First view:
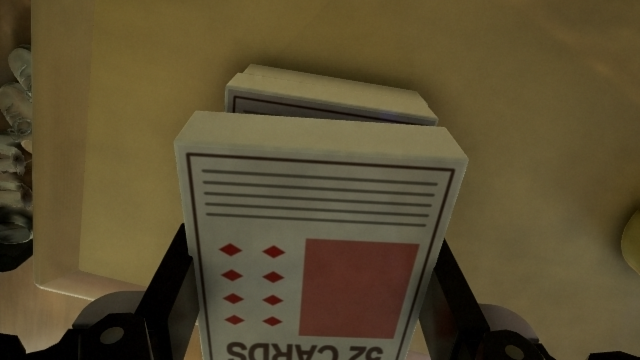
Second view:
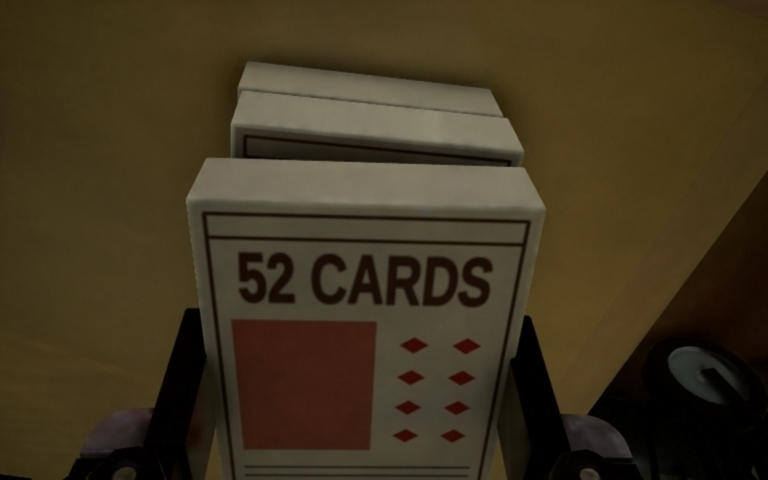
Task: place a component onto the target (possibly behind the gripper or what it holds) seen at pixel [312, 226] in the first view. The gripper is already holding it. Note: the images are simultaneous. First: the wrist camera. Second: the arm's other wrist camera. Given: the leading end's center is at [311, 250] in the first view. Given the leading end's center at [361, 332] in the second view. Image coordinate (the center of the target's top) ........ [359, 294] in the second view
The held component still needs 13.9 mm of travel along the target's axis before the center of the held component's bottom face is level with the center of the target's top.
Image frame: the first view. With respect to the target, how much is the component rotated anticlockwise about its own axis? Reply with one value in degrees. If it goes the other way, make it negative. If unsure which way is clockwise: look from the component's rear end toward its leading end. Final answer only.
5

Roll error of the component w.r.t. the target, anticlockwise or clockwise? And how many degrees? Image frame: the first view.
Anticlockwise, 5°

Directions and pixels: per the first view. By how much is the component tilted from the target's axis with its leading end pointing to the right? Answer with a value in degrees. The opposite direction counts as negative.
-1

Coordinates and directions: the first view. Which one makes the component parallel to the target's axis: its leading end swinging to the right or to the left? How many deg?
Right, 1°

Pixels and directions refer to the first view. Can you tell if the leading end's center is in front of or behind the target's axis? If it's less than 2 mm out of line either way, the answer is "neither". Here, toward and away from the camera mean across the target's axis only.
neither

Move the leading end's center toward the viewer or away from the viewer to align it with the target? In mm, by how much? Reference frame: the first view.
0 mm

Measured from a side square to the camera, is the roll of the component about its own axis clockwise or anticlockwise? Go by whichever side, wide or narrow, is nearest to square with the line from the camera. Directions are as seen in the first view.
Clockwise

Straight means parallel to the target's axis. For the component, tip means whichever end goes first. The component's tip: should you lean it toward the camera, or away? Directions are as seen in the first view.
away

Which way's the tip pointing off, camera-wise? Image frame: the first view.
Toward the camera.
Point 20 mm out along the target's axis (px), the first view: [311, 263]
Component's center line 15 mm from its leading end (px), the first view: [311, 285]
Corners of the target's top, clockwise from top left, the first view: [223, 83], [441, 117], [374, 326], [214, 308]
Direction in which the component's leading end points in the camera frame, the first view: [-0.02, -0.52, 0.85]
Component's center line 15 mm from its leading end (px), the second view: [361, 376]
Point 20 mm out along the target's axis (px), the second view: [361, 350]
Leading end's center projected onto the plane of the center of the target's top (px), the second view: [359, 295]
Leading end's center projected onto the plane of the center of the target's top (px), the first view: [312, 225]
